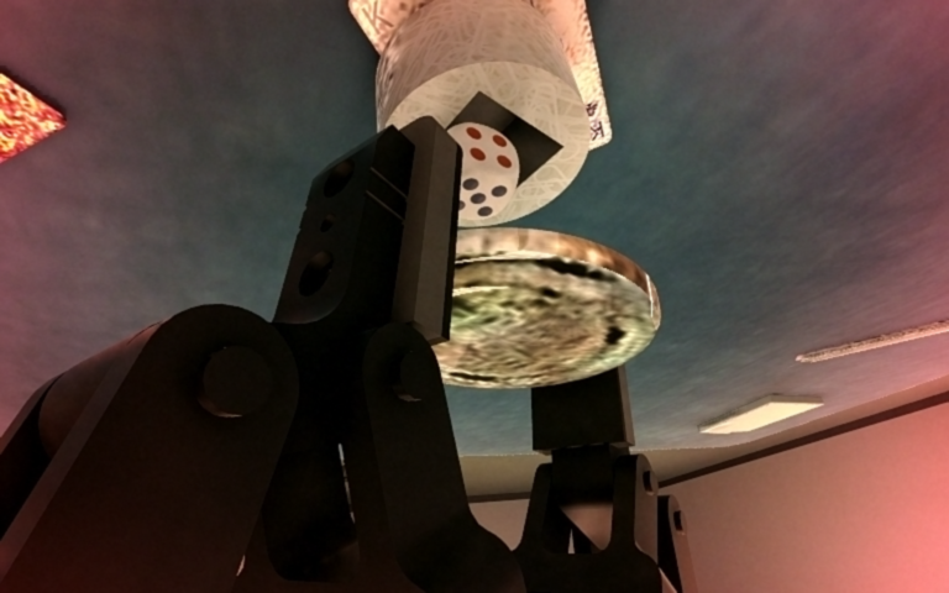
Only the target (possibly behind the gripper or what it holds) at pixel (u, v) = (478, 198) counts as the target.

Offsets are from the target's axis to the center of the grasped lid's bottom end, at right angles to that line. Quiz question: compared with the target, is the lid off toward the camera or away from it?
Toward it

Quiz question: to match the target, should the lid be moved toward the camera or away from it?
Away from it

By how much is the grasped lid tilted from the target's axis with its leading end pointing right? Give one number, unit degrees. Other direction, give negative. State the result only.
9
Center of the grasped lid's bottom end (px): x=499, y=321
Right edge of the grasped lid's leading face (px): x=655, y=316
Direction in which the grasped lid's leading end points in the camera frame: [0.03, -0.87, 0.50]
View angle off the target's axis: 48°
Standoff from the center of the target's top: 36.0 mm
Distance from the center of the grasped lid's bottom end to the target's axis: 3.8 mm
